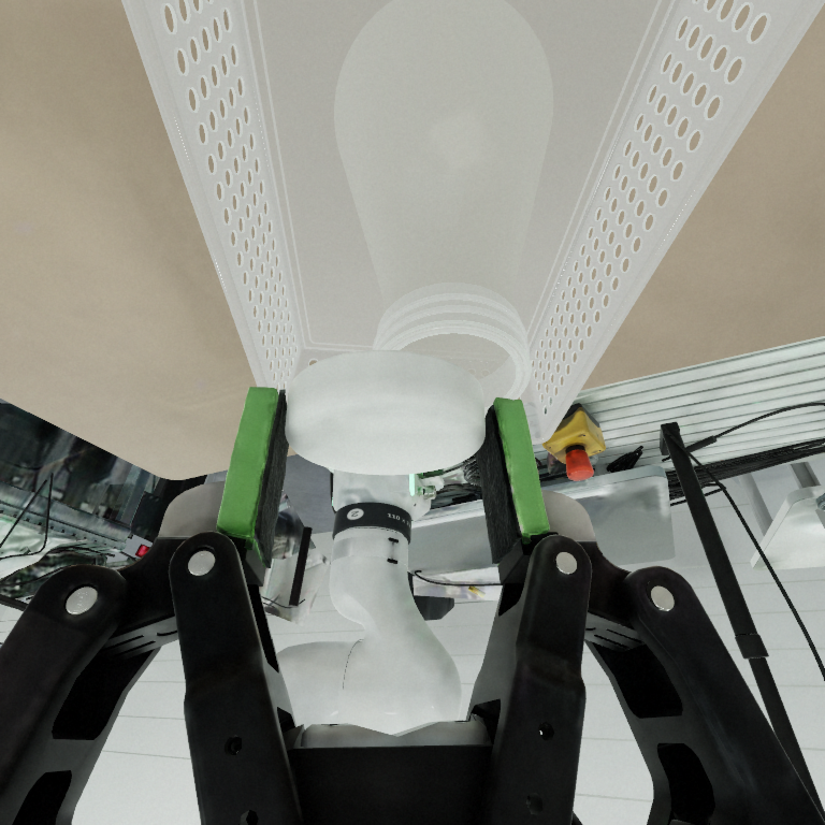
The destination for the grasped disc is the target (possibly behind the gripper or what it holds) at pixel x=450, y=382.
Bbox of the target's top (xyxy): [370, 323, 530, 425]
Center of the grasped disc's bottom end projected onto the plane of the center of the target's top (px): (388, 380)
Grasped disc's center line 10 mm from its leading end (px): (386, 433)
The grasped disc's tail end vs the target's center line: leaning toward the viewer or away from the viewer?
Away
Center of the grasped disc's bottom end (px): (387, 399)
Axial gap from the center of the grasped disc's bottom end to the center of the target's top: 6.7 mm
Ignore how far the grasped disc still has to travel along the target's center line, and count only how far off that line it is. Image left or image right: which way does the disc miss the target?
Image left
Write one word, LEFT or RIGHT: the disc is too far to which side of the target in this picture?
LEFT
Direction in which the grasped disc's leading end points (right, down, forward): [-0.01, -0.91, 0.41]
